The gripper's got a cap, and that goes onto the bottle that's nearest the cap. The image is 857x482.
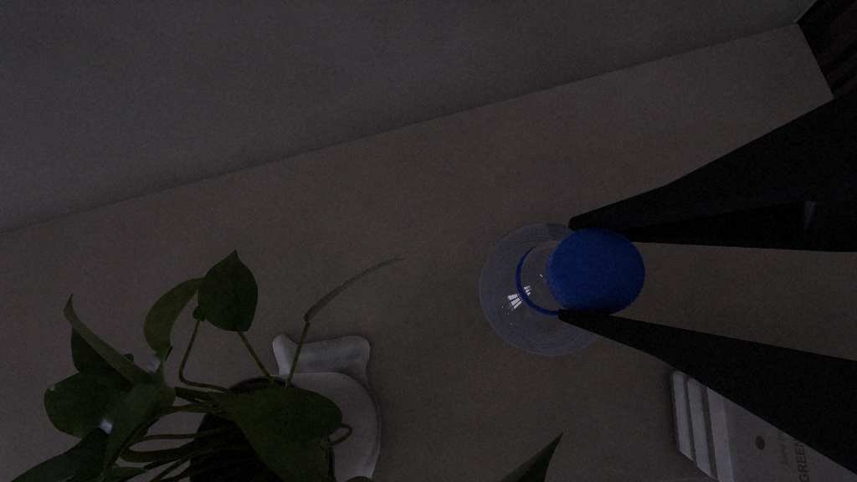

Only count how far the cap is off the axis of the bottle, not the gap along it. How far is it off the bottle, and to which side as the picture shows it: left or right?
11 mm to the right
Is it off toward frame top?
No
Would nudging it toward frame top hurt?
No
